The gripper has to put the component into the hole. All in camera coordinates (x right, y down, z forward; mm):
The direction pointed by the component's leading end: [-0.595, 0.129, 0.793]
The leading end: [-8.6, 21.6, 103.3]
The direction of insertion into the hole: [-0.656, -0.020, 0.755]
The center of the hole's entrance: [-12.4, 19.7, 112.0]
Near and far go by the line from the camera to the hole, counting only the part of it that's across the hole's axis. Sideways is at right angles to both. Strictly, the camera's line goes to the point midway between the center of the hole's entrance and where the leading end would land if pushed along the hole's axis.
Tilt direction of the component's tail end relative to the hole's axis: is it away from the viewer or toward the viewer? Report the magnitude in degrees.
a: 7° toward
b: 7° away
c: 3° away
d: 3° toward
a
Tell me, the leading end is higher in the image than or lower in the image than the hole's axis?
Lower
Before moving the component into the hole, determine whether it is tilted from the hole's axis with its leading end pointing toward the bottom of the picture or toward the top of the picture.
Down
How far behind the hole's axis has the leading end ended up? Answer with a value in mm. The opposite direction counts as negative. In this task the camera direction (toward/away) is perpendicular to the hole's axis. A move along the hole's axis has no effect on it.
-2
